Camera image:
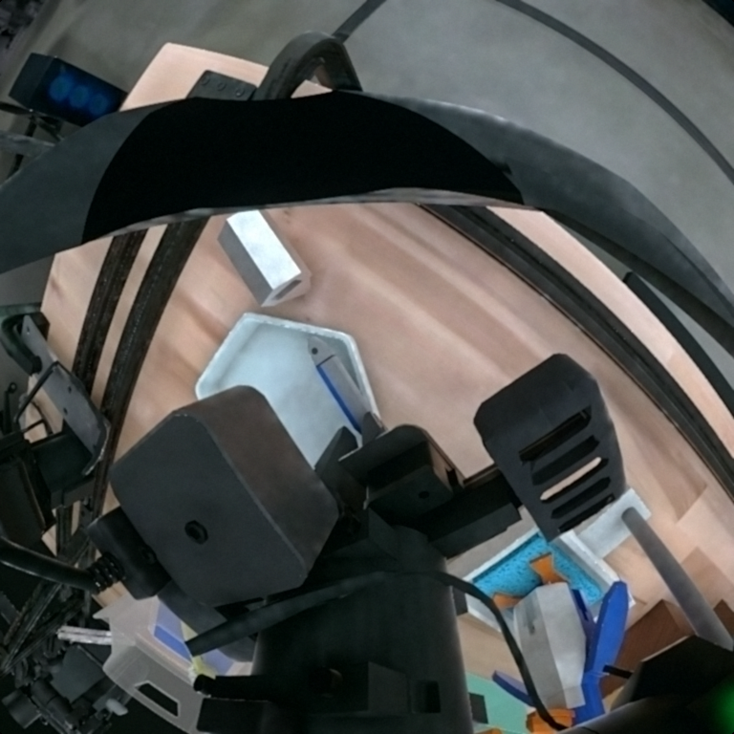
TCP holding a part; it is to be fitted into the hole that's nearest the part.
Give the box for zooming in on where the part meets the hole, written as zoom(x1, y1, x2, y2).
zoom(190, 230, 390, 430)
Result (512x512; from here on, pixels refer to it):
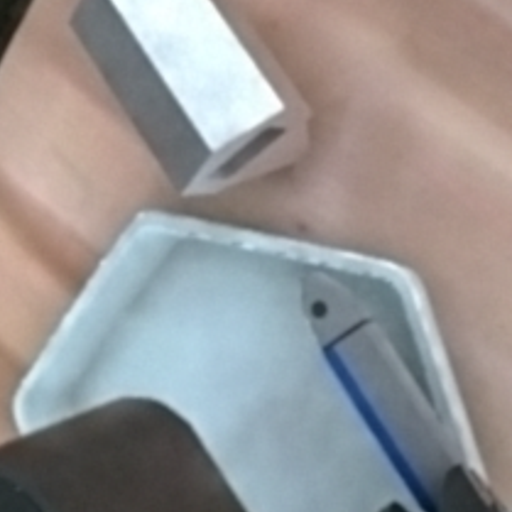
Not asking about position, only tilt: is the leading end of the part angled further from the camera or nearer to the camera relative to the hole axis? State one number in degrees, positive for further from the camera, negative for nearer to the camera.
5
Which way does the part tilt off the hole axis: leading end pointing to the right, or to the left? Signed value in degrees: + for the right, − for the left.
3
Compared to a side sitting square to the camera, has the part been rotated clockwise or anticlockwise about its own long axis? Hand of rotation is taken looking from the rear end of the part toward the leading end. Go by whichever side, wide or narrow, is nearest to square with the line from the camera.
Anticlockwise
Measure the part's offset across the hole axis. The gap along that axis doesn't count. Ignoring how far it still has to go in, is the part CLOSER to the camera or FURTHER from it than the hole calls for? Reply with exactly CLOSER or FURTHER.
FURTHER
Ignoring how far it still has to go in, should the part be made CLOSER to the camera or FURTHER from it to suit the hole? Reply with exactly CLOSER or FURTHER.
CLOSER
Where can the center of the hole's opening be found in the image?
(247, 153)
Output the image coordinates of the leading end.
(308, 274)
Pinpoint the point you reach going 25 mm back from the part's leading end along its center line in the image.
(371, 374)
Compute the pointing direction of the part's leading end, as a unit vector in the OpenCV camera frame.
[-0.54, -0.84, 0.04]
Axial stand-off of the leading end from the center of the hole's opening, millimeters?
28.1 mm
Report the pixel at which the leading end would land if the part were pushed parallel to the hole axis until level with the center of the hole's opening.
(236, 168)
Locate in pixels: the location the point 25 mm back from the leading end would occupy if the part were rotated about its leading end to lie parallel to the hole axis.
(376, 371)
